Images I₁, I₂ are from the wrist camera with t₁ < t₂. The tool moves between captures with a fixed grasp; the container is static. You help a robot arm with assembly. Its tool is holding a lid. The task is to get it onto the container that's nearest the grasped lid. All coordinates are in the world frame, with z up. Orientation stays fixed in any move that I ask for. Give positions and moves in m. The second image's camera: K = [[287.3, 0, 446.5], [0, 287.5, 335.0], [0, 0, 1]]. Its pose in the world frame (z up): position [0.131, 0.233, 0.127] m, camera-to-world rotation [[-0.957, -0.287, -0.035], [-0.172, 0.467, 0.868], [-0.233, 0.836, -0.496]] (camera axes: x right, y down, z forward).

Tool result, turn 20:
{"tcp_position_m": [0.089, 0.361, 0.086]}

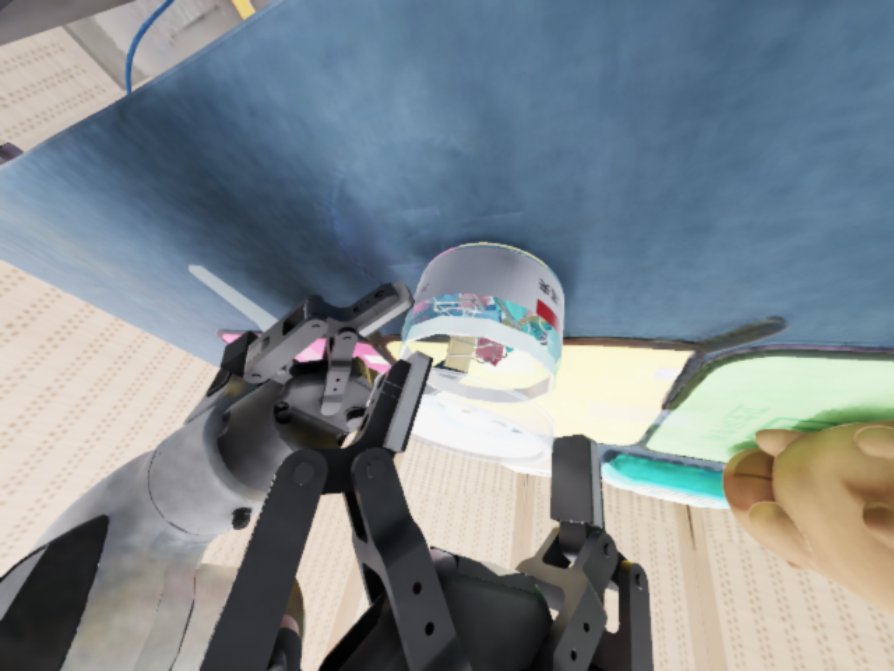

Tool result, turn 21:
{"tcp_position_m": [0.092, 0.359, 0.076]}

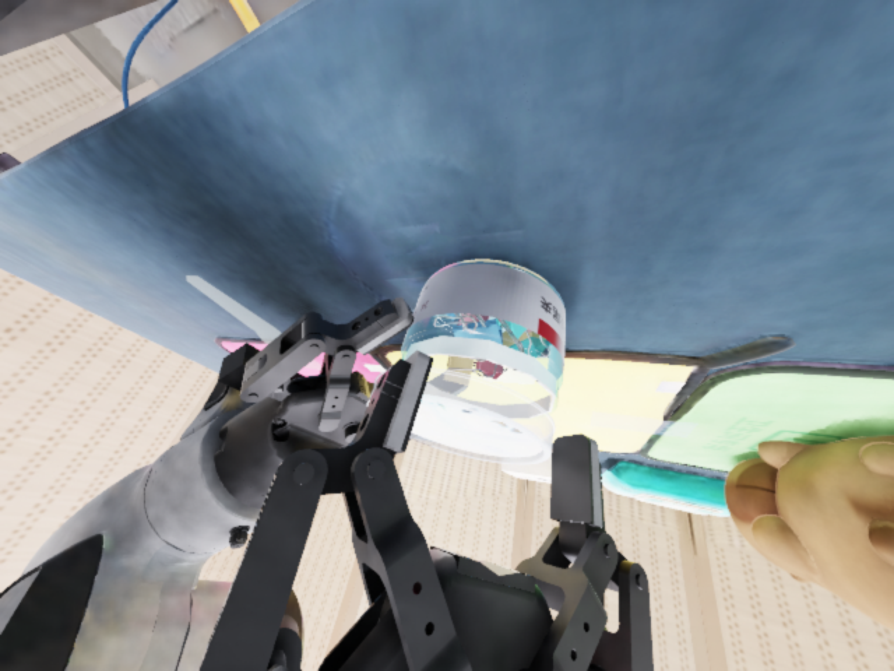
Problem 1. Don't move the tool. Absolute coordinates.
[0.092, 0.359, 0.076]

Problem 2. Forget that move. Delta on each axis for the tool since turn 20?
[0.003, -0.002, -0.010]
